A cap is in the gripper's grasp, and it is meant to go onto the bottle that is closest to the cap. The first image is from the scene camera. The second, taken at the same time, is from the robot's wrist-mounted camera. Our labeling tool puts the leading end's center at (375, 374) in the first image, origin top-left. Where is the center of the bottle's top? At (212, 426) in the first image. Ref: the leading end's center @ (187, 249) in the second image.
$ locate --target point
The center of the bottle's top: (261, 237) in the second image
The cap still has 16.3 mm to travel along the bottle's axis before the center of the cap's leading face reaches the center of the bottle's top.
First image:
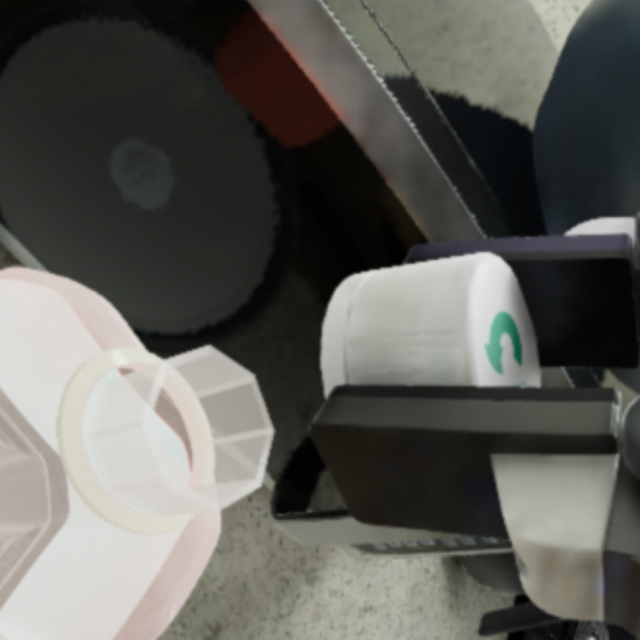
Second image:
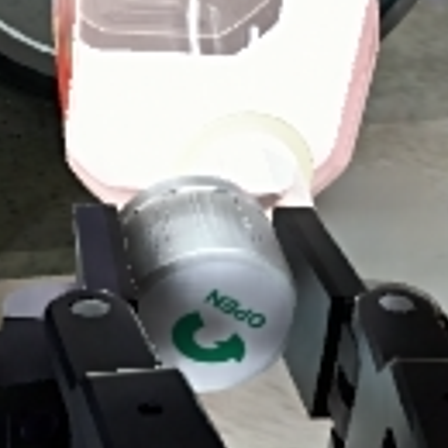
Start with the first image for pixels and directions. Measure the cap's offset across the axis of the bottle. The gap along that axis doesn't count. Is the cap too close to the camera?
No.
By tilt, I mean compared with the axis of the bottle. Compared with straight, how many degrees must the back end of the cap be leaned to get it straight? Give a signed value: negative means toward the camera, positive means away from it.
-3°
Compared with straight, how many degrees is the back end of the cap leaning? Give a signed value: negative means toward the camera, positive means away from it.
+3°
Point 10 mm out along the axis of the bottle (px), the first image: (256, 416)
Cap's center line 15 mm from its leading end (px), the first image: (461, 364)
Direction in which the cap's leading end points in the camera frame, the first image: [-0.81, 0.09, 0.57]
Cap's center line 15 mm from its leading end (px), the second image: (199, 297)
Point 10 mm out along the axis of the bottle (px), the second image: (270, 269)
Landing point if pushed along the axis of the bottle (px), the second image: (177, 195)
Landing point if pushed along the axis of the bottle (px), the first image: (301, 393)
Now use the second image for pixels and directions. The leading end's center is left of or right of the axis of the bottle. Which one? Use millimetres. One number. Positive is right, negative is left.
-14.5
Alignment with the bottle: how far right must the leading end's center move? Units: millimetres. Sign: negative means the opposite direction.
14.5
